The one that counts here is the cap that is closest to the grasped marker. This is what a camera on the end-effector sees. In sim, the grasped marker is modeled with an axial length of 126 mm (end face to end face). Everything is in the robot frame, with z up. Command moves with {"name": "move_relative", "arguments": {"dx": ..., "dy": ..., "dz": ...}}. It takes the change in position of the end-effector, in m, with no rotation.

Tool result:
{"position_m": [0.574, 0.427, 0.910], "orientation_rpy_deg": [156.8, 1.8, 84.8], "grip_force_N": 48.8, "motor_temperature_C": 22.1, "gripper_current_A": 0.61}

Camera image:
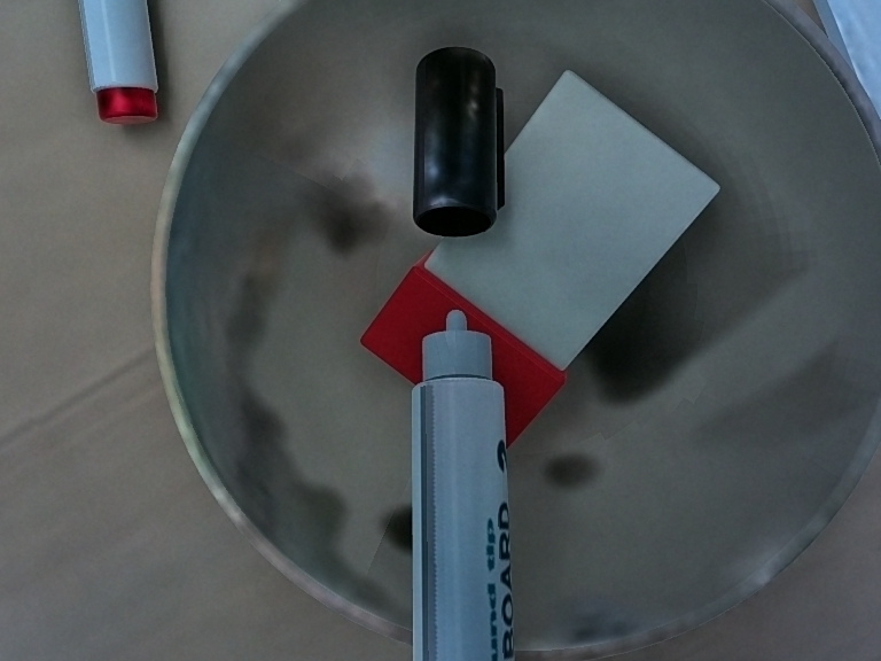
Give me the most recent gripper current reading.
0.61 A

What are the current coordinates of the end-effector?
[0.574, 0.427, 0.910]
